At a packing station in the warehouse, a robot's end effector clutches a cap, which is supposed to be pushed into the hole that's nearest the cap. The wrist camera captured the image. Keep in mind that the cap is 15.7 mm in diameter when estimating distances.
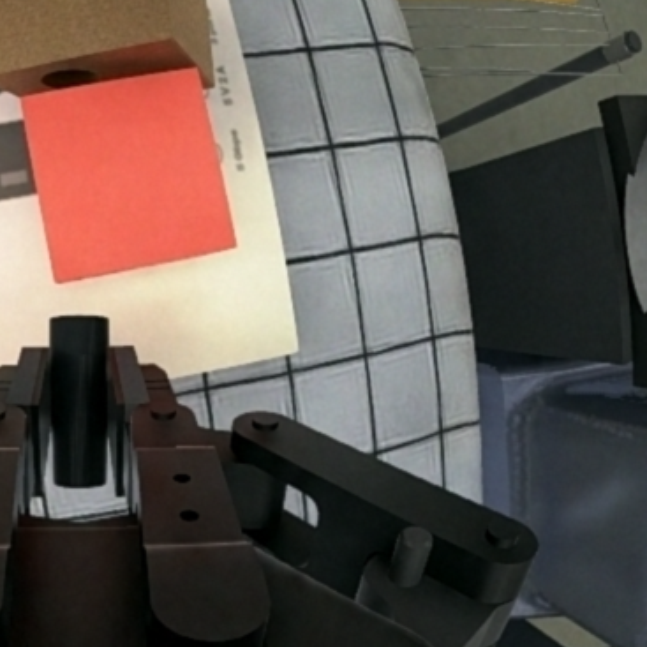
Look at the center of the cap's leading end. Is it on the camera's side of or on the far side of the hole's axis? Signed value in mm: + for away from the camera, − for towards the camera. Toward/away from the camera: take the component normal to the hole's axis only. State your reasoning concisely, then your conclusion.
Leading end at [79, 318], hole at [70, 79]
Gap along the axis ≈ 67.9 mm
Pushed straight in, it lands at [70, 68]
Its miss has a component of 11.5 px towards the camera
Scale that way ≈ 1.19 px/mm
Offset = 11.5 / 1.19 = 9.7 mm
Answer: -9.7

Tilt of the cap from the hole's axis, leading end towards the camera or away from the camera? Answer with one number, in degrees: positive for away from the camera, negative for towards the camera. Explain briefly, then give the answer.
Leading end at [79, 318]
30 mm back along its center line: [79, 433]
If it were straight, that would be at [83, 430]
The difference has a component of 4.5 px towards the camera
At about 0.88 px/mm, that's 4.5 / 0.88 = 5.1 mm
Its rear end leans asin(5.1 / 30) = 10° that way, so its leading end points away from the camera
Answer: 10

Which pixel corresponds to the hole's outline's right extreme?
[100, 78]

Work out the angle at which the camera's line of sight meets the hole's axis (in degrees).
71°
